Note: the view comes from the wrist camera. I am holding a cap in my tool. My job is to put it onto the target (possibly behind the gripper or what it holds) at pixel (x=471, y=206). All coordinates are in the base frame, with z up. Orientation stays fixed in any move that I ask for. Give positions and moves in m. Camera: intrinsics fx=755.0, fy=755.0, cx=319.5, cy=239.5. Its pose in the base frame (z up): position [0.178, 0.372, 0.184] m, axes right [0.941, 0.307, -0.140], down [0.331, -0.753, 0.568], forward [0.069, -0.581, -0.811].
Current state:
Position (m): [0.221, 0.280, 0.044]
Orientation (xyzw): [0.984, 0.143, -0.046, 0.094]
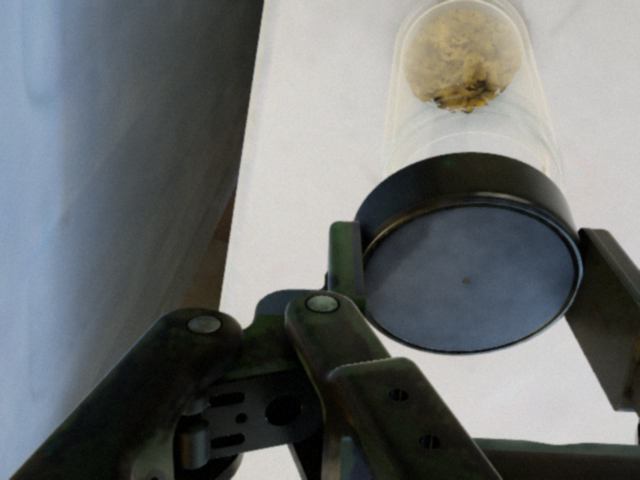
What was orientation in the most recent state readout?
[0.984, 0.143, -0.046, 0.094]
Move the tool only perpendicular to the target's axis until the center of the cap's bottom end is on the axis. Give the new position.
[0.224, 0.280, 0.044]
